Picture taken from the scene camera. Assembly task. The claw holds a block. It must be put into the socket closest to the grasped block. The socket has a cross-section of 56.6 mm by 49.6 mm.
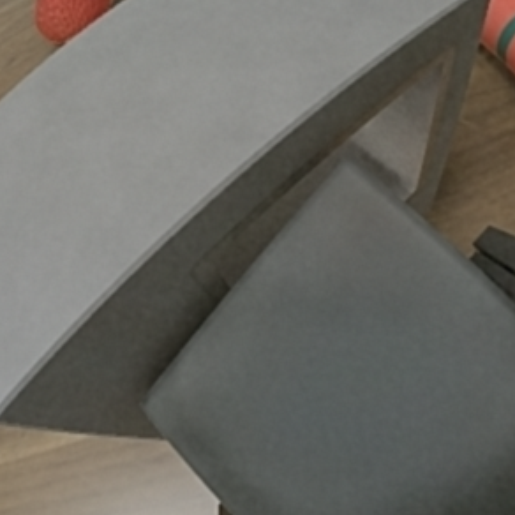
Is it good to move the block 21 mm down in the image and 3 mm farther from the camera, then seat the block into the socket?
No. That move goes the wrong way. Turn the block 20° clockwise, as seen from its back end. Shift the block 21 mm up in the image and 3 mm farther from the camera. Then guide it straight in.

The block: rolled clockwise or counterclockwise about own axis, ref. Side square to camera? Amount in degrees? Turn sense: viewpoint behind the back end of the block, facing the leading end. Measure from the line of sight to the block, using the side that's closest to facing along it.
13° counterclockwise
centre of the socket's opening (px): (344, 213)
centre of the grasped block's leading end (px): (282, 294)
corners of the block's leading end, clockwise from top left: (344, 151), (391, 215), (248, 375), (134, 405)
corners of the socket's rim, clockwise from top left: (211, 261), (444, 59), (416, 190), (265, 336)
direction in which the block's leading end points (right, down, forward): [-0.69, -0.68, 0.25]
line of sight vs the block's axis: 73°
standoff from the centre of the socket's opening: 3 mm
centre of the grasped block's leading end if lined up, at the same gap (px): (354, 221)
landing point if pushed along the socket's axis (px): (273, 286)
